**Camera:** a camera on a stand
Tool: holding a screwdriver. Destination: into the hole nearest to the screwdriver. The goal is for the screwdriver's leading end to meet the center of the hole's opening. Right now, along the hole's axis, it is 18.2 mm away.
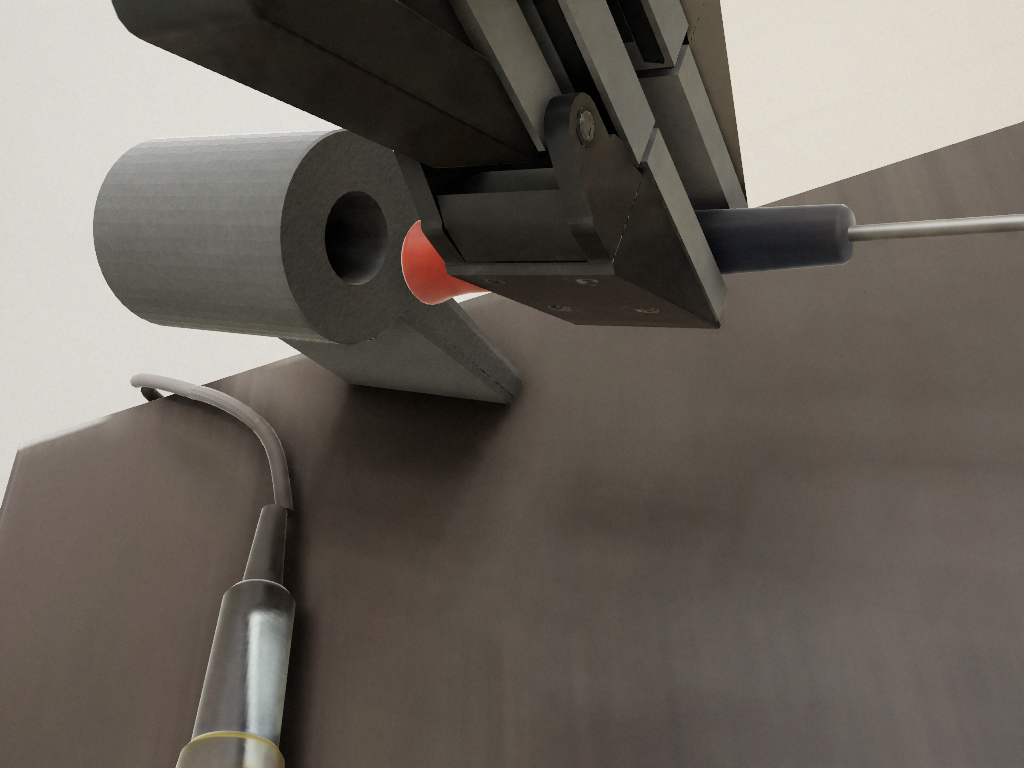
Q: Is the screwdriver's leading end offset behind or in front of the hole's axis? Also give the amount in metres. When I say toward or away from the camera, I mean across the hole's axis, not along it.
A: 0.0005 m in front
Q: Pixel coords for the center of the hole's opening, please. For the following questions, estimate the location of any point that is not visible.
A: (357, 238)
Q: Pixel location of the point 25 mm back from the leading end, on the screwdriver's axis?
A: (537, 254)
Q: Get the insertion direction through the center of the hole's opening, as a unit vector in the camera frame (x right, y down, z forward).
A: [-0.83, -0.10, 0.55]
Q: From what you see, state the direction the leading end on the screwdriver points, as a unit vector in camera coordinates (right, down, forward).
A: [-0.83, -0.01, 0.56]
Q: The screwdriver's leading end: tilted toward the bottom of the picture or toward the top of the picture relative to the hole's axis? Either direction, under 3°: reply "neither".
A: down
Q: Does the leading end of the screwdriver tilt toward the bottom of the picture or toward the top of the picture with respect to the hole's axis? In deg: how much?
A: 5° down
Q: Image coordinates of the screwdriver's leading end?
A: (427, 261)
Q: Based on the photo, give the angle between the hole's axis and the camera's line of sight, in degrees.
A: 48
